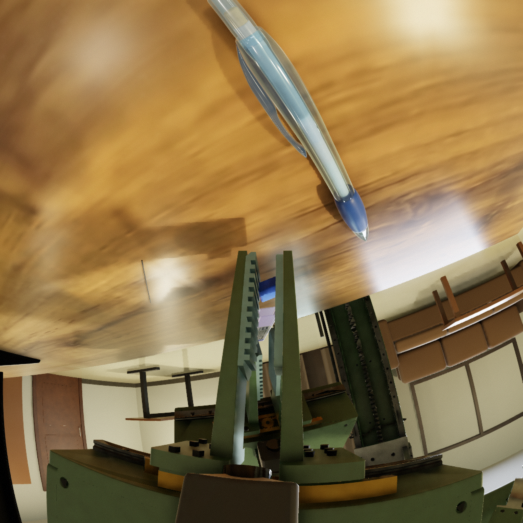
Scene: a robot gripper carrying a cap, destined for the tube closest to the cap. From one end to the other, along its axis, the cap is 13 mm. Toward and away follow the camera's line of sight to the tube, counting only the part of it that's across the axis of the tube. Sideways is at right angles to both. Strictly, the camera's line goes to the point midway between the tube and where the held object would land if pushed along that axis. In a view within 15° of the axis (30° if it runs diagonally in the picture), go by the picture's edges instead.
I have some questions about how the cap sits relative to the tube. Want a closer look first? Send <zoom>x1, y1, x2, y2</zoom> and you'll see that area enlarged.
<zoom>220, 250, 320, 350</zoom>
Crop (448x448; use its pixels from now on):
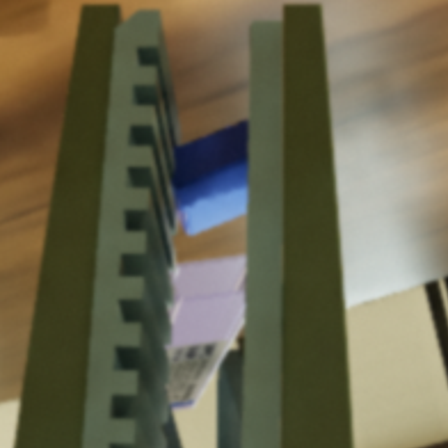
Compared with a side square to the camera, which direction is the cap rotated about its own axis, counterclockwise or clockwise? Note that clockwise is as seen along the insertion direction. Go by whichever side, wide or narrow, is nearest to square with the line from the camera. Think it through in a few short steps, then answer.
Across its leading end, its midline runs from (181, 226) to (258, 194)
Square to the camera, that would run from (178, 215) to (261, 205)
So it's rolled about 18° counterclockwise
Final answer: Counterclockwise
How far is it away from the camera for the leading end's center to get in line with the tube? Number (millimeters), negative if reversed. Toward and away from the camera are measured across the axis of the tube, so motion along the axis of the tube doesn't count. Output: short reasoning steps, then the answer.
Leading end at (220, 210), tube at (216, 277)
Gap along the axis ≈ 6.7 mm
Pushed straight in, it lands at (212, 230)
Its miss has a component of 42.4 px farther from the camera
Scale that way ≈ 8.11 px/mm
Offset = 42.4 / 8.11 = 5.2 mm
Final answer: -5.2
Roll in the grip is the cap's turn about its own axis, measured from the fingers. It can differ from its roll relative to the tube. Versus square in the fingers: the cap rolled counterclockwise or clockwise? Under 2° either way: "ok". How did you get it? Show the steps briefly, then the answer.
Across its leading end, its midline runs from (181, 226) to (258, 194)
Square in the fingers, that would run from (178, 210) to (261, 210)
So it's rolled about 25° counterclockwise
Final answer: Counterclockwise
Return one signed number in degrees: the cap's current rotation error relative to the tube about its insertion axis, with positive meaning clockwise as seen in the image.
-13
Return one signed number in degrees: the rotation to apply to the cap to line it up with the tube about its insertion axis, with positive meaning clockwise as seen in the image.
13
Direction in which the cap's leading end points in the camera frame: [0.08, 0.58, 0.81]
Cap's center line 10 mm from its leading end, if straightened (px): (232, 176)
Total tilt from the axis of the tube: 13°
